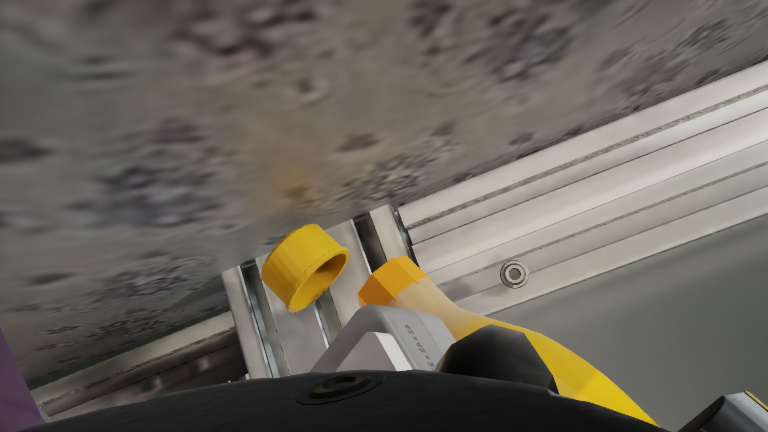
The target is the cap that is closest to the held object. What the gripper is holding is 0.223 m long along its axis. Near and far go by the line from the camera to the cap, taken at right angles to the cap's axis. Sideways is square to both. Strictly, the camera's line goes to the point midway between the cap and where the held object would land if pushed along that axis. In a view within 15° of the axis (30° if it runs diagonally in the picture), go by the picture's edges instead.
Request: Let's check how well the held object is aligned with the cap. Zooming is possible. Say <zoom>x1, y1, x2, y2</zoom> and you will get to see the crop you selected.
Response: <zoom>280, 150, 500, 370</zoom>
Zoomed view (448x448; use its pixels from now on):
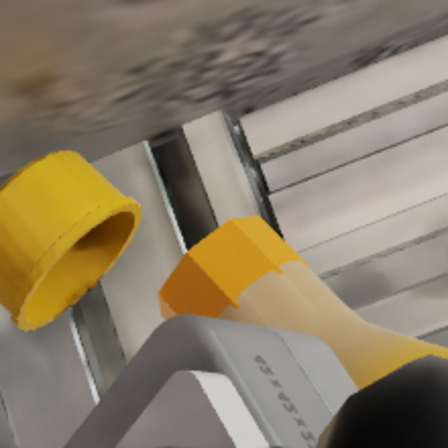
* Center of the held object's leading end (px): [209, 265]
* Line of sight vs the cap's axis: 74 deg
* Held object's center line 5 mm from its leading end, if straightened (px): [228, 282]

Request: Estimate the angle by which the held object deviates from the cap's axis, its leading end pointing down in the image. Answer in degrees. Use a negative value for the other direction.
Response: -5

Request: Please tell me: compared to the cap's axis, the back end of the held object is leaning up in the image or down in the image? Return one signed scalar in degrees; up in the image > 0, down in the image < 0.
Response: -5
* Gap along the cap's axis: 1.7 cm
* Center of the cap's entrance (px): [81, 267]
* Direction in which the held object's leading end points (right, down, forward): [-0.64, -0.64, 0.43]
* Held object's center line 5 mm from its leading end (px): [226, 283]

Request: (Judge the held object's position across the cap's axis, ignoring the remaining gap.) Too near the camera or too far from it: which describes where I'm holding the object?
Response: Too far from it.

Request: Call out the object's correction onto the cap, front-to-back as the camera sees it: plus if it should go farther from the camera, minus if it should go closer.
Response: -6 mm

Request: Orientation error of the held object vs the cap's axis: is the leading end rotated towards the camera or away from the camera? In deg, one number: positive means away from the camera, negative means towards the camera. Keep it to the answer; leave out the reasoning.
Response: 9

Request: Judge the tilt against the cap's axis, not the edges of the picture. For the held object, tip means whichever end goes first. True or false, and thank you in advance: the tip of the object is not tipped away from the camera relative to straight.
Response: False
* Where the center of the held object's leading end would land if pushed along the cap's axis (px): [148, 208]
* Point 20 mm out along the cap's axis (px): [156, 339]
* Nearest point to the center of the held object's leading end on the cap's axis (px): [143, 327]
